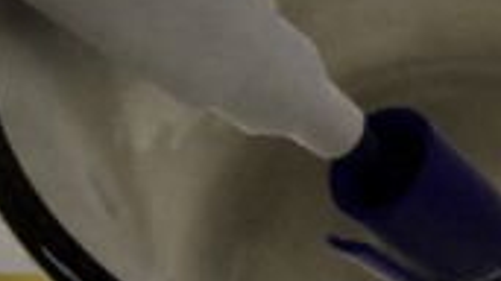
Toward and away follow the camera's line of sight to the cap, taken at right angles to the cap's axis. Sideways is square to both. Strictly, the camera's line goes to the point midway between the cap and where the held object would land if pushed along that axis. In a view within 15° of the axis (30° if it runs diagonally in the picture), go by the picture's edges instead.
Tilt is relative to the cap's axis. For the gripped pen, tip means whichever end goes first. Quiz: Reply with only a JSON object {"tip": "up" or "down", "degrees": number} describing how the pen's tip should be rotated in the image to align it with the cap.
{"tip": "down", "degrees": 2.0}
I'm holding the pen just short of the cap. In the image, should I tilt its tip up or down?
Down
